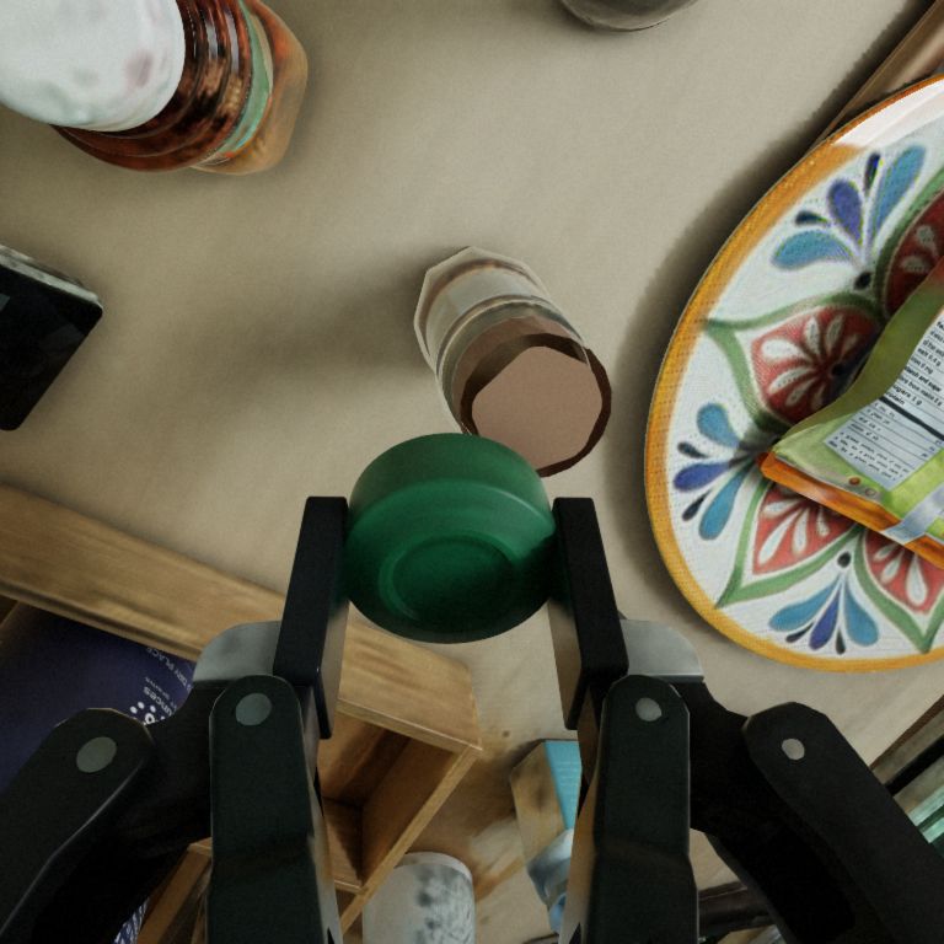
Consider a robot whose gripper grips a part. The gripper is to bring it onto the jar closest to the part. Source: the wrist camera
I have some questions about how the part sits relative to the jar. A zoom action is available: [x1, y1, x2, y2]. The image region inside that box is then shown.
[240, 180, 770, 710]
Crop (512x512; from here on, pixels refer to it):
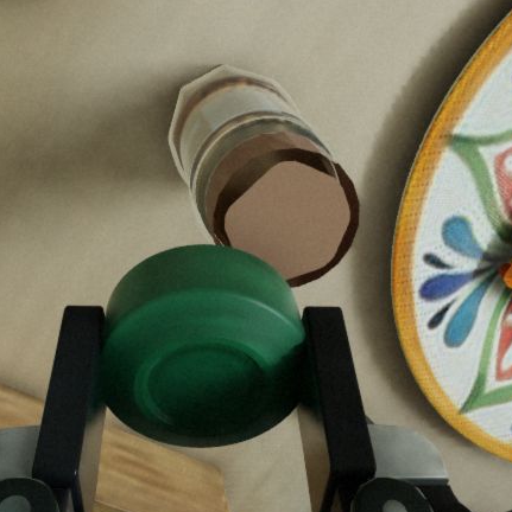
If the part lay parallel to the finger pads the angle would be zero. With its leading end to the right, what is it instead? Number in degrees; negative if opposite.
-1
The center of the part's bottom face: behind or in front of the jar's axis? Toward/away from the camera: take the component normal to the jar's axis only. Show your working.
Leading end at [202, 324], jar at [288, 224]
Gap along the axis ≈ 23.1 mm
Pushed straight on, it lands at [193, 277]
Its miss has a component of 16.3 px away from the viewer
Scale that way ≈ 3.83 px/mm
Offset = 16.3 / 3.83 = 4.3 mm
=> behind
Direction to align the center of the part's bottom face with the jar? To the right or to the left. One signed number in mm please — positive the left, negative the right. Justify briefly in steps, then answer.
Leading end at [202, 324], jar at [288, 224]
Gap along the axis ≈ 23.1 mm
Pushed straight on, it lands at [193, 277]
Its miss has a component of 107.9 px to the left
Scale that way ≈ 4.21 px/mm
Offset = 107.9 / 4.21 = 25.6 mm
=> -25.6
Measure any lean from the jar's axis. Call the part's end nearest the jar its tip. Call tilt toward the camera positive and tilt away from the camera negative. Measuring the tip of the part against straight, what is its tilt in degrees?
+9°
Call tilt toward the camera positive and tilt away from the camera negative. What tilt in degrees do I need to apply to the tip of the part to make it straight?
-9°
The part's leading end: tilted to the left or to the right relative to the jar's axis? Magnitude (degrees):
right, 8°
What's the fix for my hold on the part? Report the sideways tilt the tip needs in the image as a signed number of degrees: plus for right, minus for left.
-8°
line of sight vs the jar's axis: 24°
